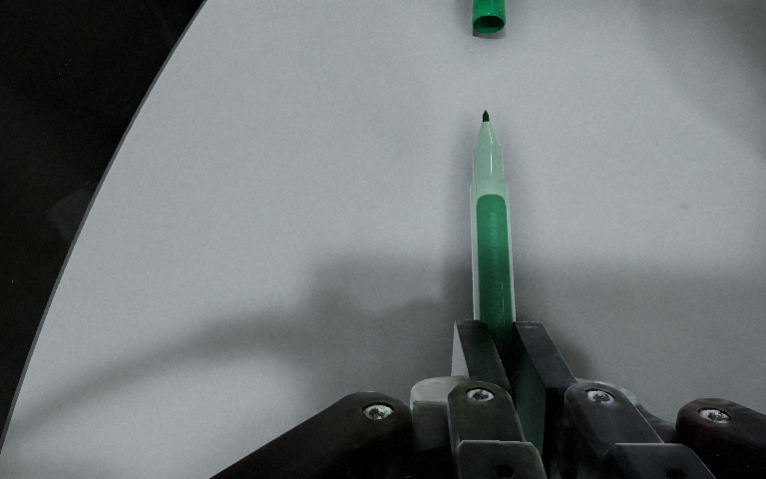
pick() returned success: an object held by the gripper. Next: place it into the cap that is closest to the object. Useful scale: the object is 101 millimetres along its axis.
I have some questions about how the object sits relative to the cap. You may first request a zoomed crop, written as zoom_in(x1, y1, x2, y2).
zoom_in(320, 0, 630, 310)
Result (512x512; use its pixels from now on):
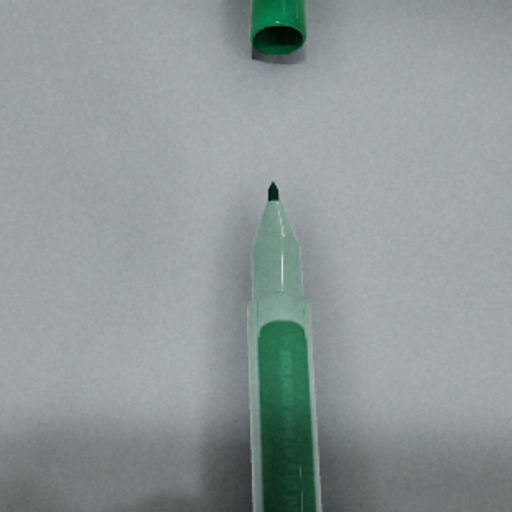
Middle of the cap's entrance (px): (278, 40)
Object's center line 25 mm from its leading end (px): (278, 307)
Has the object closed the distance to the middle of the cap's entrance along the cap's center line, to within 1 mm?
No
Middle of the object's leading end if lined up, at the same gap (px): (278, 187)
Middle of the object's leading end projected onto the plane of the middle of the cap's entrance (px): (272, 32)
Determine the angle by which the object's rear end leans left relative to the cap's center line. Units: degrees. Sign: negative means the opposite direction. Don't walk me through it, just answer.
-2.2
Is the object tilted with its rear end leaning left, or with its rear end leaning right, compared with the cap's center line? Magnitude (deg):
Right, 2.2°
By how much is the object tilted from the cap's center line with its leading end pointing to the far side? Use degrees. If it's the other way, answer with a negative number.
7.1
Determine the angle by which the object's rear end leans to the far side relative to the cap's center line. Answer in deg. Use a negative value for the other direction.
-7.1
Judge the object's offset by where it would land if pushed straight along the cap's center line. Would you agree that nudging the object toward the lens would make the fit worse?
Yes
